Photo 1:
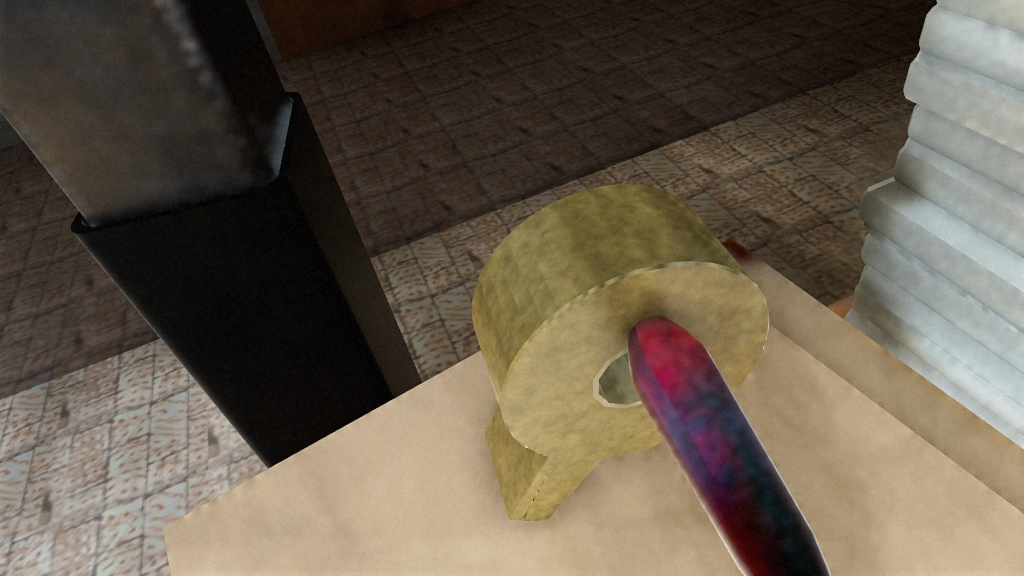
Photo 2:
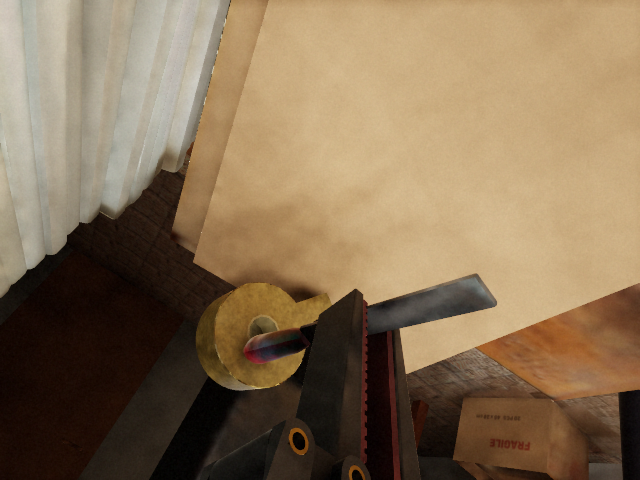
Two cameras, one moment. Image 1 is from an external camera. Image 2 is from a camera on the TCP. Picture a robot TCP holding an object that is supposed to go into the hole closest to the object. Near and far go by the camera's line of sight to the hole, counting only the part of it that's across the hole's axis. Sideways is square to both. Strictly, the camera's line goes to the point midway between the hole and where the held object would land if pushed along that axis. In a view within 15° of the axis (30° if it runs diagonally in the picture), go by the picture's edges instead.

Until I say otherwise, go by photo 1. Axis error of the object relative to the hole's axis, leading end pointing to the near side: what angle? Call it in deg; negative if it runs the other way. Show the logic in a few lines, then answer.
If it were straight, the object would be seen about 53° from end-on
It's seen about 53° from end-on
Its rear end leans 53 - 53 = 0°
Final answer: 0

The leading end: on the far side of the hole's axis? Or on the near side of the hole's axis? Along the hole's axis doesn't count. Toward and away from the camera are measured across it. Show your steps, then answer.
Photo 1: leading end at [649, 332], hole at [639, 375]
Photo 2: leading end at [250, 351], hole at [263, 332]
Let g be the gap along the axis, d the offset away from photo 1's camera, and s the offset to the right in photo 1
s ≈ 6.7 mm
In photo 1 it looks -7.1 mm out along the axis: 0.82 g + 0.57 d - 0.02 s = -7.1
In photo 2 it looks 8.5 mm across the axis (down is positive): -0.86 d - 0.51 s = 8.5
Solving: g = 1.1 mm, d = -13.9 mm
Final answer: Near side

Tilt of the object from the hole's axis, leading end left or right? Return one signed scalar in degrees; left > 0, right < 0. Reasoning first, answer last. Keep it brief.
Leading end at [649, 332]
30 mm back along its center line: [717, 448]
If it were straight, that would be at [718, 446]
The difference has a component of 2.0 px left
At about 5.59 px/mm, that's 2.0 / 5.59 = 0.4 mm
Its rear end leans asin(0.4 / 30) = 1° that way, so its leading end points right
Final answer: -1
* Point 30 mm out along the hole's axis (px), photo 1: [700, 487]
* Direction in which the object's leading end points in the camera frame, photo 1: [-0.26, -0.65, 0.71]
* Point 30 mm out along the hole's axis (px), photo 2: [288, 324]
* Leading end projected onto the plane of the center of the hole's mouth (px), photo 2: [249, 352]
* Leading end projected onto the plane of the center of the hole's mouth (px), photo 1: [647, 328]

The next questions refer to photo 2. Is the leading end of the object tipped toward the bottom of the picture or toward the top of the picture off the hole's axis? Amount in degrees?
0°
